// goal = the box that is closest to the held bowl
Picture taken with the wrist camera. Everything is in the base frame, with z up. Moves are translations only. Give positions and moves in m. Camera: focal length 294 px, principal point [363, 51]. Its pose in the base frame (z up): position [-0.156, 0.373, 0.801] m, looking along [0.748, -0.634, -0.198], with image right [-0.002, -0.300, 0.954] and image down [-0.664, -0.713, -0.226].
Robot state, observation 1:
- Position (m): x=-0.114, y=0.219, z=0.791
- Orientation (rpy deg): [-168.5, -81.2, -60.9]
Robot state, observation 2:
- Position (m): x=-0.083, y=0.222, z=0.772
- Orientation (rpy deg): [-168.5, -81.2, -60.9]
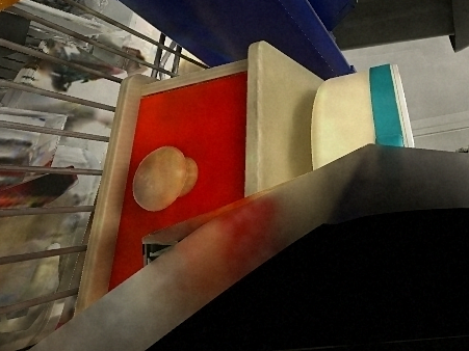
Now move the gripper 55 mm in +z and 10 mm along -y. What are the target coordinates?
x=-0.083, y=0.212, z=0.827

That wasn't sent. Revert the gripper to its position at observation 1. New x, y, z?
x=-0.114, y=0.219, z=0.791
